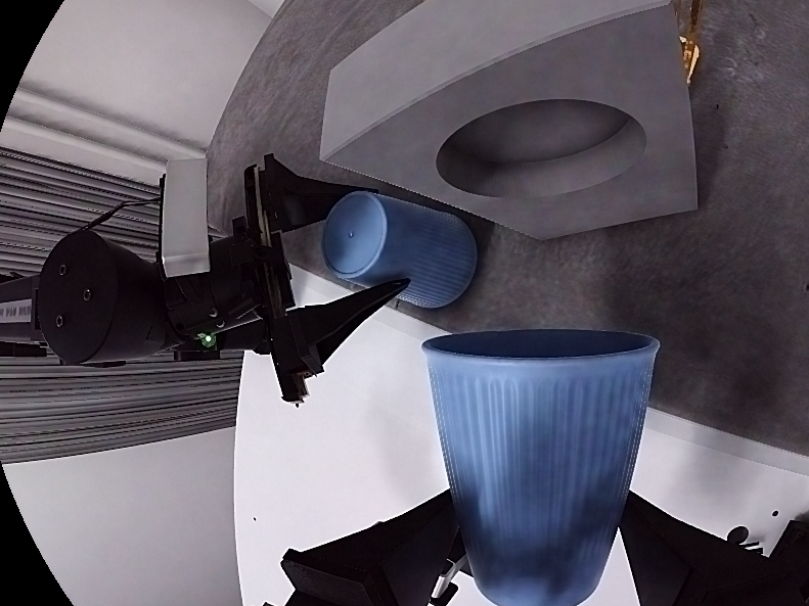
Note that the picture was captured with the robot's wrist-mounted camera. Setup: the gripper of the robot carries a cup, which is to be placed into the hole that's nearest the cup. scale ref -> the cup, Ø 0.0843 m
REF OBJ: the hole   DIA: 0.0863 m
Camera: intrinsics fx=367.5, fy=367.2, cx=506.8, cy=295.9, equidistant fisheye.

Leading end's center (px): (540, 338)
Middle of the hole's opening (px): (542, 160)
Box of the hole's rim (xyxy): [436, 99, 646, 198]
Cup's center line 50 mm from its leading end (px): (540, 465)
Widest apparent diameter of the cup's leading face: 239 px
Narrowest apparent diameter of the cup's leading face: 31 px
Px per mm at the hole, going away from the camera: 1.0
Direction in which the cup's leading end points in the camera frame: [-0.02, -1.00, 0.00]
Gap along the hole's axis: 71.1 mm
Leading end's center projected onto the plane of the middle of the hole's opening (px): (518, 156)

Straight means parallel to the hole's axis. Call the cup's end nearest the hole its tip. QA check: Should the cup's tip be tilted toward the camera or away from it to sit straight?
The tip should be tilted 5° away from the camera.

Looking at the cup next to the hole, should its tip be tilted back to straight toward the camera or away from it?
Its tip should be tilted back away from the camera.

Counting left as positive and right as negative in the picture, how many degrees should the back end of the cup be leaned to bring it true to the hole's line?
-6°

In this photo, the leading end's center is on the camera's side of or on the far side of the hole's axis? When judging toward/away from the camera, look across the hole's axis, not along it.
Camera's side

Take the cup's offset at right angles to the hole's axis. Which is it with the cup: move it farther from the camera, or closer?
Move it farther from the camera, 6.4 mm.
